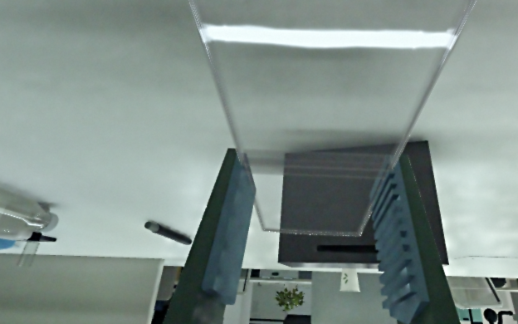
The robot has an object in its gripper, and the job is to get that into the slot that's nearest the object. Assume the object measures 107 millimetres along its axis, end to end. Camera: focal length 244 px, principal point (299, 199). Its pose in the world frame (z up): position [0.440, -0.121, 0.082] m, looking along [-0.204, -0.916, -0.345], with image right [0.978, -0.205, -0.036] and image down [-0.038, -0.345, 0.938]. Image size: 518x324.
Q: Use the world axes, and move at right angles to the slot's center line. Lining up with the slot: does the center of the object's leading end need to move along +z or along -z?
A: +z
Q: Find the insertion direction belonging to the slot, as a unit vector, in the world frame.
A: [0.02, -1.00, 0.00]
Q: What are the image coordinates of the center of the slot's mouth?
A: (367, 248)
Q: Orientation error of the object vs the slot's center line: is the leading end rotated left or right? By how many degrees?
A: Left, 12°
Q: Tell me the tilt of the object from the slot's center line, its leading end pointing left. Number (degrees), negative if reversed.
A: +12
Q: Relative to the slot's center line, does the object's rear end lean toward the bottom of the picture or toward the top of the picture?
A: Up
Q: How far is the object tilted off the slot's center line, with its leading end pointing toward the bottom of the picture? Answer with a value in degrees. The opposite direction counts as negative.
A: +11
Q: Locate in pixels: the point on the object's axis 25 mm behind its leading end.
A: (312, 210)
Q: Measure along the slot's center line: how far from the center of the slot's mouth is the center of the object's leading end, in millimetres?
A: Unclear when looking along the axis: roughly 0 to 12 mm. A look from the side would help.
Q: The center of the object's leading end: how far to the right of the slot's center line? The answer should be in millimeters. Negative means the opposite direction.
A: -28.0
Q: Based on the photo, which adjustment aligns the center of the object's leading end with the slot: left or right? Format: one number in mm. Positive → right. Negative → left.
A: +28.0
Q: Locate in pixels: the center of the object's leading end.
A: (310, 233)
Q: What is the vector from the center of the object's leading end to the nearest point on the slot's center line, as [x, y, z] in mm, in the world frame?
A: [28.2, 0.5, 6.8]
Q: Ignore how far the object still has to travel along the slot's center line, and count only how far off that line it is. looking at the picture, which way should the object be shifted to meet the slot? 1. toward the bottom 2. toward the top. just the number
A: 1
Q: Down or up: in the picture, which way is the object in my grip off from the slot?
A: up
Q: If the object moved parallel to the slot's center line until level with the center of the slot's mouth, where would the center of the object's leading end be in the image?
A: (313, 236)
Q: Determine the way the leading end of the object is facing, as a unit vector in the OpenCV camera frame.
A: [0.01, 0.52, 0.86]
